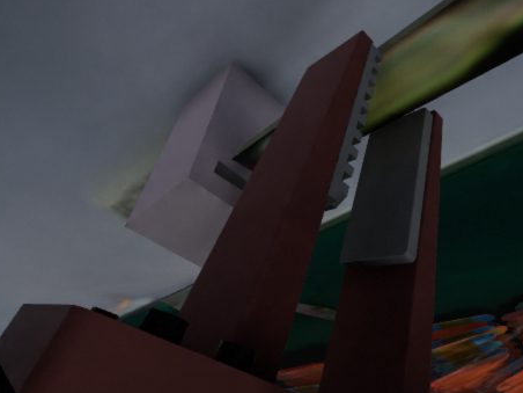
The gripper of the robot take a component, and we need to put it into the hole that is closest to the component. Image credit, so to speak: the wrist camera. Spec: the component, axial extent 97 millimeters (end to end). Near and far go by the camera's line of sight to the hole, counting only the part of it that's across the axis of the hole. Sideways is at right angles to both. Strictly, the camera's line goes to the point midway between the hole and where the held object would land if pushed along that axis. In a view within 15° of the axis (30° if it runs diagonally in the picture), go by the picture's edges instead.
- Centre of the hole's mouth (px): [238, 182]
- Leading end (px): [254, 168]
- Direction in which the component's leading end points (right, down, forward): [-0.68, 0.39, 0.62]
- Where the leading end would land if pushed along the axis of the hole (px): [237, 180]
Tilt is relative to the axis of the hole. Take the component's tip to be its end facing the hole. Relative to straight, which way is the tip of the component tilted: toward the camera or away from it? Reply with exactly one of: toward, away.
away
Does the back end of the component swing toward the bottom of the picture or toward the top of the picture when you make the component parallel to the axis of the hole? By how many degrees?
2° up
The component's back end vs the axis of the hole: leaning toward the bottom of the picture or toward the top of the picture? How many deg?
2° down
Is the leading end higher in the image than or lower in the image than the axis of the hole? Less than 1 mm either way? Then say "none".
none
